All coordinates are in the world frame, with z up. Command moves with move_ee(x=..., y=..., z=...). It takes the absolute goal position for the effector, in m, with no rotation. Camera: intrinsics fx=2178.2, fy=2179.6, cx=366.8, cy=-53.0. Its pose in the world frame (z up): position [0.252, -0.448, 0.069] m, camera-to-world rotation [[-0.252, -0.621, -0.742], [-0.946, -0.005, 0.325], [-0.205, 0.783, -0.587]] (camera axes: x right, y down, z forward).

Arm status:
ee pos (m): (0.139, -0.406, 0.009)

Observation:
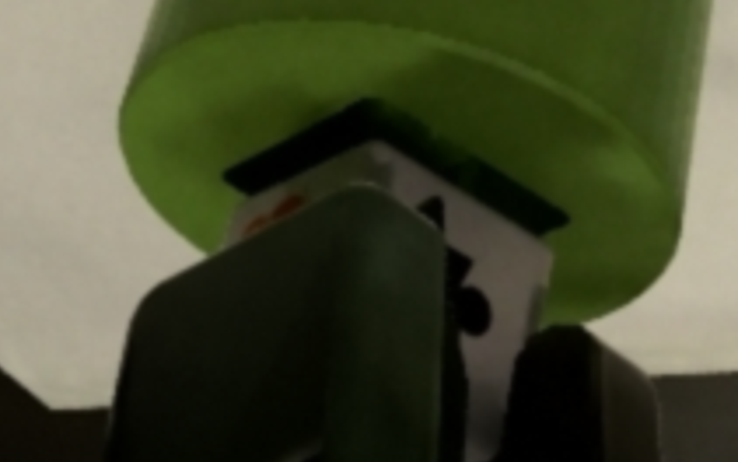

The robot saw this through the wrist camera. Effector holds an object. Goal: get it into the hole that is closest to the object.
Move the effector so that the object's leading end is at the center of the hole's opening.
move_ee(x=0.139, y=-0.406, z=0.007)
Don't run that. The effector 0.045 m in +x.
move_ee(x=0.184, y=-0.406, z=0.009)
